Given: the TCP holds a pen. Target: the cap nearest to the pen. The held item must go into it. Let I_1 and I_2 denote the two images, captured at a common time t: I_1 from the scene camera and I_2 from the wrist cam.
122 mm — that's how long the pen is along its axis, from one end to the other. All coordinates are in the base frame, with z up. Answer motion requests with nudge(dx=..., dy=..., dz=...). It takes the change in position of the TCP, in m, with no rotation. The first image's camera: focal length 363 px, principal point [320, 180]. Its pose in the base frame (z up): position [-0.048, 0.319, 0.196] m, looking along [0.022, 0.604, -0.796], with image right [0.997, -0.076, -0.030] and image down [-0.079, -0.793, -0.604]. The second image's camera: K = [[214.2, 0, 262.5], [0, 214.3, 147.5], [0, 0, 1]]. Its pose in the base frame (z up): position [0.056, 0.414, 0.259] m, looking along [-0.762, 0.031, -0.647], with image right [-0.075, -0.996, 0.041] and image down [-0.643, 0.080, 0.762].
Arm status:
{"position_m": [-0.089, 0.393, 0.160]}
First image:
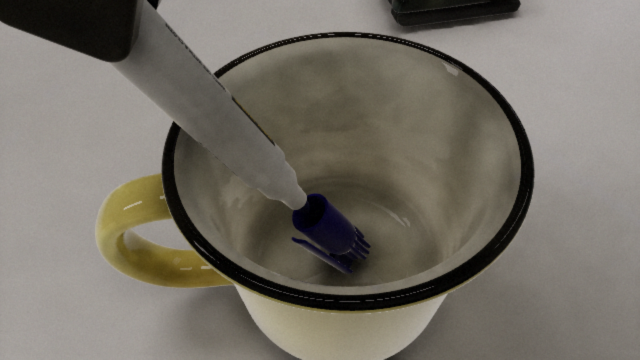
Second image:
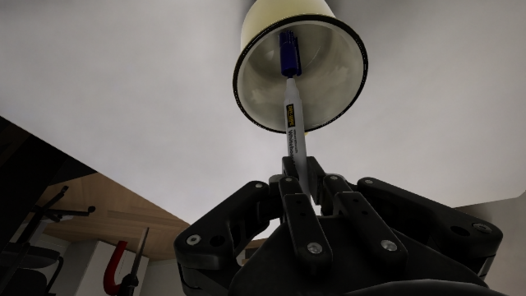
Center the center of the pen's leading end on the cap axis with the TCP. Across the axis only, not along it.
nudge(dx=0.000, dy=0.000, dz=0.000)
